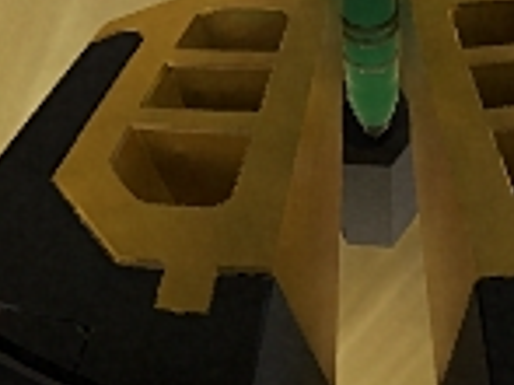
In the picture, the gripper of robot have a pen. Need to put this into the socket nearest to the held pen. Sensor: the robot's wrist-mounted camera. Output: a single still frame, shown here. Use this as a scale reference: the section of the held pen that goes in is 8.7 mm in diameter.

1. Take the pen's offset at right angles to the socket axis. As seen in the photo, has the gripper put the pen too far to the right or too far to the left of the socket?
It has put it too far to the right.

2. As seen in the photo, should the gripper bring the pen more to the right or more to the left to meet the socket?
It should bring it more to the left.

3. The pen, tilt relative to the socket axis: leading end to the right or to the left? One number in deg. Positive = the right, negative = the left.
0

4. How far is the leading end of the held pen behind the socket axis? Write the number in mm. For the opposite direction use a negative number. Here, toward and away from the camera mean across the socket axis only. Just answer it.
-3

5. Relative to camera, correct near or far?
Far
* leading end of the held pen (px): (375, 133)
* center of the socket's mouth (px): (365, 122)
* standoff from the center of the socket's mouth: 1 mm
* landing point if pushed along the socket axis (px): (376, 136)
